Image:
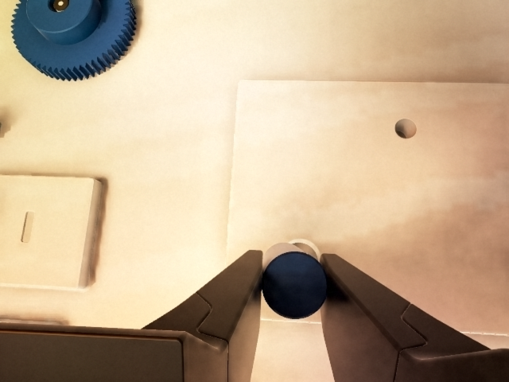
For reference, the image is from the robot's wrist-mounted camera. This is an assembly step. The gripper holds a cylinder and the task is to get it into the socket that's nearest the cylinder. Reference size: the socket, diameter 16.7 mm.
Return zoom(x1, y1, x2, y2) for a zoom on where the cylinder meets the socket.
zoom(200, 180, 340, 320)
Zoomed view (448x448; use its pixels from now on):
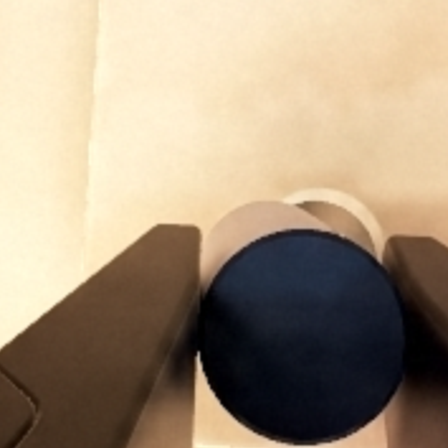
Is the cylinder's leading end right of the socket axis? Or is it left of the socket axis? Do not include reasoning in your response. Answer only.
Left
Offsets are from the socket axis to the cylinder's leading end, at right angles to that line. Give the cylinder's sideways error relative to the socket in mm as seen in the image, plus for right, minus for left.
-7 mm
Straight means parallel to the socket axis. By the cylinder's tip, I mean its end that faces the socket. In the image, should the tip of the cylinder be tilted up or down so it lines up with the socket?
down
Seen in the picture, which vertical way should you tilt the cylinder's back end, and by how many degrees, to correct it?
Up, 8°
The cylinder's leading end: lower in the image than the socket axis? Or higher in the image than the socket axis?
Lower
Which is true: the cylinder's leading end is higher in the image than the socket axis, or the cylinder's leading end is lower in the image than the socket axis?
Lower
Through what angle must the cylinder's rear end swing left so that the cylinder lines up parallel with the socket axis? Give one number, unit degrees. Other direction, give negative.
3
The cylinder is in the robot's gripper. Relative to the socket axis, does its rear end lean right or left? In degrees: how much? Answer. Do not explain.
3° right
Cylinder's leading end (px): (268, 271)
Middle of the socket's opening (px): (320, 255)
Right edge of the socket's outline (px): (386, 255)
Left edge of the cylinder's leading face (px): (198, 271)
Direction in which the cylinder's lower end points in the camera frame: [0.02, 0.09, 1.00]
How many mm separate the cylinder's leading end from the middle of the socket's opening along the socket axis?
Hard to tell when looking along the axis: roughly 3 to 21 mm. A look from the side would help.
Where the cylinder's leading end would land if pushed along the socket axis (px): (268, 278)
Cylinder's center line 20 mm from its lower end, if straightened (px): (268, 261)
